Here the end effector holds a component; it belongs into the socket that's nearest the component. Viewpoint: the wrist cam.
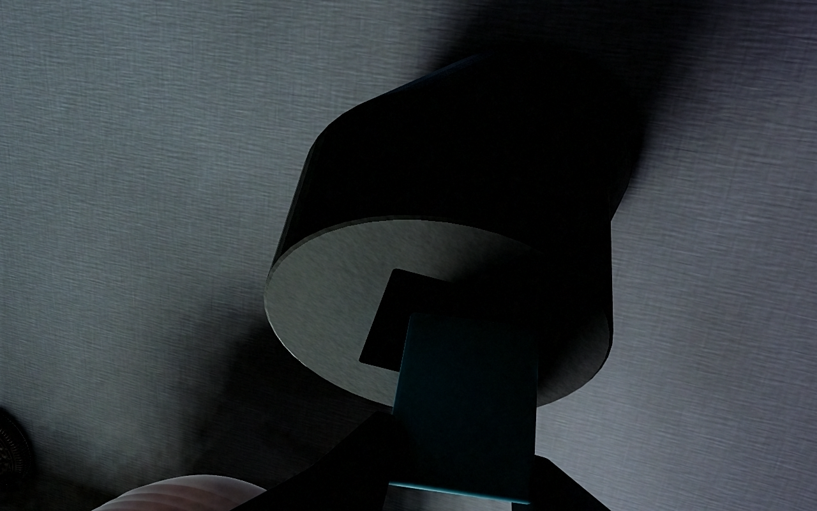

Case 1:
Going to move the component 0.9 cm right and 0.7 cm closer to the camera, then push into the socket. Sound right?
No. That move goes the wrong way. Swing the component's back end 3 degrees farther from the camera, pivoting on its leading end. Roll it 13 degrees clockwise, as seen from its back end. Shift the component 0.9 cm left and 0.7 cm closer to the camera. Then slide it straight in.
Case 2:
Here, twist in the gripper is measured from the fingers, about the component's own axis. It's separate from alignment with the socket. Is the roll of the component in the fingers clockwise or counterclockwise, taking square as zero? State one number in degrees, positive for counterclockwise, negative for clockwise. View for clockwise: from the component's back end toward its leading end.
14
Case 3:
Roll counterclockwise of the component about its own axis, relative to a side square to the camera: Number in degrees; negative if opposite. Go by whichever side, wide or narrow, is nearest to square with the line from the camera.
0
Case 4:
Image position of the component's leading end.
x=468, y=370
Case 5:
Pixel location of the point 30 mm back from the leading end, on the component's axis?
x=455, y=487
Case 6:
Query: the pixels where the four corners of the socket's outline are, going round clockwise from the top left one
x=393, y=267, x=523, y=301, x=467, y=389, x=358, y=361
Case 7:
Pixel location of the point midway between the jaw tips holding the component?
x=463, y=450
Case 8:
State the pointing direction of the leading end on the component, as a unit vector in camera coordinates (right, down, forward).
[0.15, -0.73, 0.67]
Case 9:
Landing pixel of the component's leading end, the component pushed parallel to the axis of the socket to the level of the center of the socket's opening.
x=470, y=354
